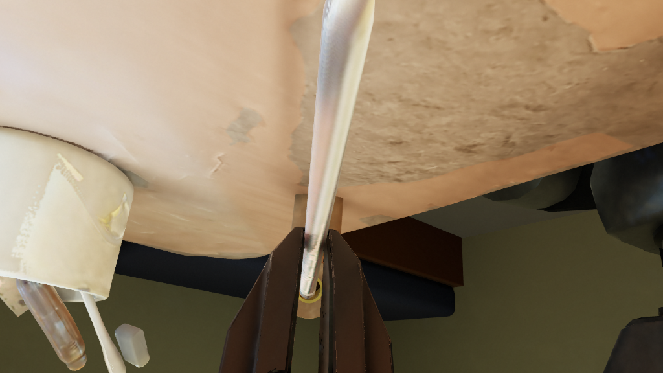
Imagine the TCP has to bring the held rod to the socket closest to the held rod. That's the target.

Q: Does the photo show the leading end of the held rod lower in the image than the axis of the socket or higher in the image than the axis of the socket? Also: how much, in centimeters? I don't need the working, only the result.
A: Higher, 0.15 cm
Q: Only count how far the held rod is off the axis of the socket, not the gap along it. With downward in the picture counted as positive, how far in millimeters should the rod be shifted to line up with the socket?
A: +1.5 mm
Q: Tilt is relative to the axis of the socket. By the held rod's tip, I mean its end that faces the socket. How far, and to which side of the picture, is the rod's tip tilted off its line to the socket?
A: 5° to the left
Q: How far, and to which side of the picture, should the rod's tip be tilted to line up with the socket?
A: 5° to the right
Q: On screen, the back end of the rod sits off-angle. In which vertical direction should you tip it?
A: Down
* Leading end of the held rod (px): [307, 290]
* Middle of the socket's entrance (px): [309, 288]
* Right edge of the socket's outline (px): [320, 288]
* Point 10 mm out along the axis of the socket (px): [307, 292]
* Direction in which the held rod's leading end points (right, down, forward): [-0.08, 0.43, 0.90]
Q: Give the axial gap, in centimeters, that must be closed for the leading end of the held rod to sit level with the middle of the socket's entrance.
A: Can't tell exactly from nearly end-on: about 0.80 to 3.10 cm. A look from the side would settle it.
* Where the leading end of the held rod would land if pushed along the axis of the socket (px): [308, 285]
